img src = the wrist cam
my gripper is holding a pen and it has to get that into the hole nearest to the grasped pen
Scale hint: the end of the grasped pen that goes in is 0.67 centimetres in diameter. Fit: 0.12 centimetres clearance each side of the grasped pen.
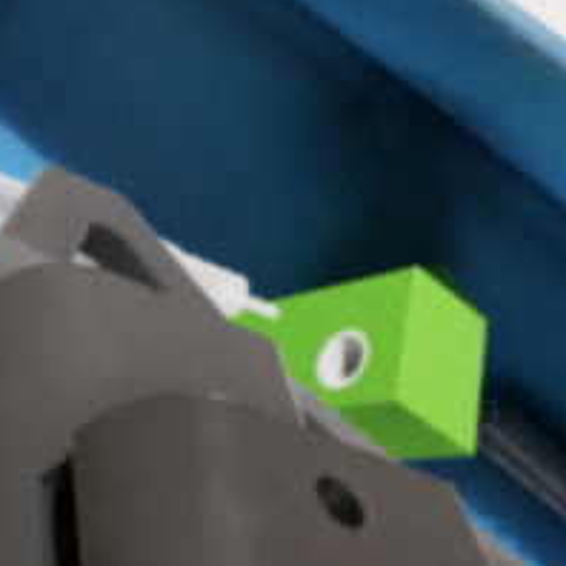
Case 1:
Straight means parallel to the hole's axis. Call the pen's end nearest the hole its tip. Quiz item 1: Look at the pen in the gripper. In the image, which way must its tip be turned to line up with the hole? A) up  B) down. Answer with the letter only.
B
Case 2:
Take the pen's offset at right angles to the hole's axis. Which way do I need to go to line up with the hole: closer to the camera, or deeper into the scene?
Deeper into the scene.
